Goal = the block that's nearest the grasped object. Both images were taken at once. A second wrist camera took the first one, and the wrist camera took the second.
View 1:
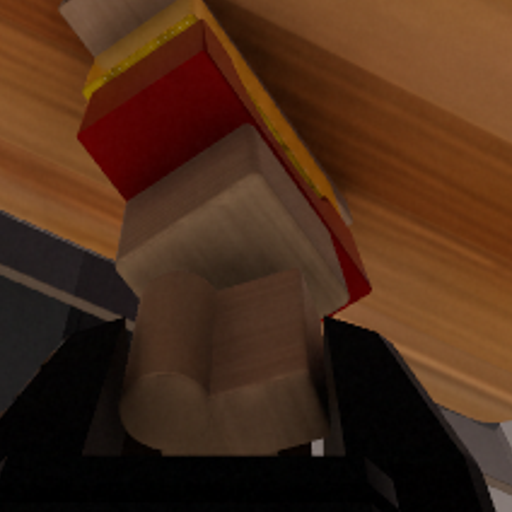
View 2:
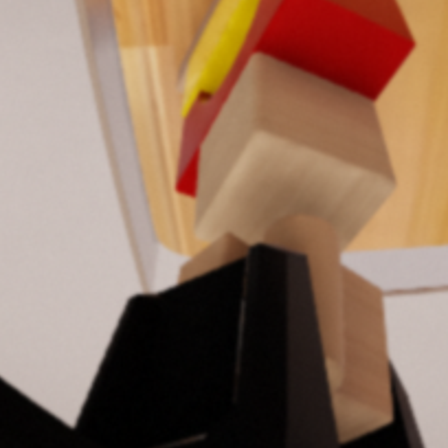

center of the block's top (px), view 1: [233, 286]
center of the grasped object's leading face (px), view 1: [228, 344]
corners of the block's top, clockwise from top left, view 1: [110, 268], [257, 172], [353, 304], [210, 390]
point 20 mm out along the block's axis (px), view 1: [237, 349]
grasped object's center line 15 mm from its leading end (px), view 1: [225, 406]
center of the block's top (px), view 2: [293, 215]
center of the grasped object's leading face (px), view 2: [282, 277]
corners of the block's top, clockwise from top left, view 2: [256, 133], [400, 188], [322, 280], [191, 240]
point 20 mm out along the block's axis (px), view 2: [300, 301]
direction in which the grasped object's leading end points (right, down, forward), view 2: [0.02, -0.58, 0.81]
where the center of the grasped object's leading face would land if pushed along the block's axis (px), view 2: [278, 216]
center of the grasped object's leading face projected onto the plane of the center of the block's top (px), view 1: [226, 299]
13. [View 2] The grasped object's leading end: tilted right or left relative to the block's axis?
right
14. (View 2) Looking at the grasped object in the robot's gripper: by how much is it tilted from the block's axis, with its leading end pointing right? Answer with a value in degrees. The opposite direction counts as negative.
5
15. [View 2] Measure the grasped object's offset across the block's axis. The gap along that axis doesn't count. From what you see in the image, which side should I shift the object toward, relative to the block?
The right
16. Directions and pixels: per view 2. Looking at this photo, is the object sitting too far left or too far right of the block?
It's sitting too far left.
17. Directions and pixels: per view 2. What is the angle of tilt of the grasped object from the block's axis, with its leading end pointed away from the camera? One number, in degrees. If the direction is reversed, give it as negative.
1
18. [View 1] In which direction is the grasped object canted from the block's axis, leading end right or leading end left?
right
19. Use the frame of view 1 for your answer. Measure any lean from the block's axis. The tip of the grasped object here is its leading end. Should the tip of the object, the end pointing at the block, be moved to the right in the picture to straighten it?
No
